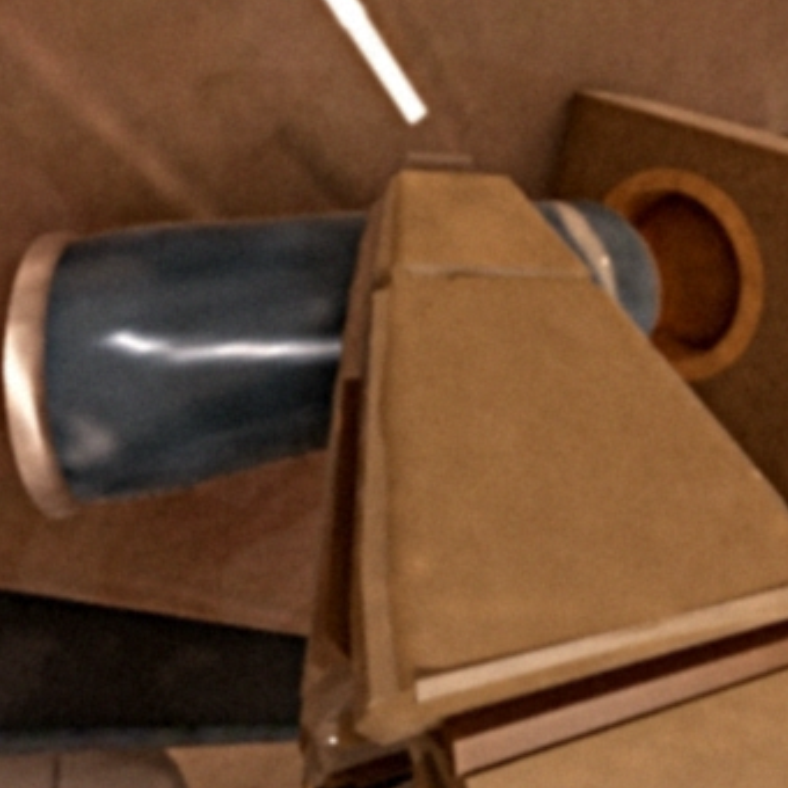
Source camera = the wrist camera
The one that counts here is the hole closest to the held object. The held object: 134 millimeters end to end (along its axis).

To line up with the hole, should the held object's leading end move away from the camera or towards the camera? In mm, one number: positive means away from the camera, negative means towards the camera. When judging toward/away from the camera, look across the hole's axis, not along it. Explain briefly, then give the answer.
Leading end at [610, 282], hole at [658, 274]
Gap along the axis ≈ 13.9 mm
Pushed straight in, it lands at [641, 277]
Its miss has a component of 17.4 px away from the camera
Scale that way ≈ 2.47 px/mm
Offset = 17.4 / 2.47 = 7.0 mm
=> -7.0
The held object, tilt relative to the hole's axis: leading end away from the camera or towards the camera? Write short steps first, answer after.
If it were straight, the held object would be seen about 45° from end-on
It's seen about 50° from end-on
Its tail end leans 50 - 45 = 5° away from the camera, so its leading end points towards the camera
=> towards
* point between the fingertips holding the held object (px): [398, 286]
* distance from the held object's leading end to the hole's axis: 7.0 mm
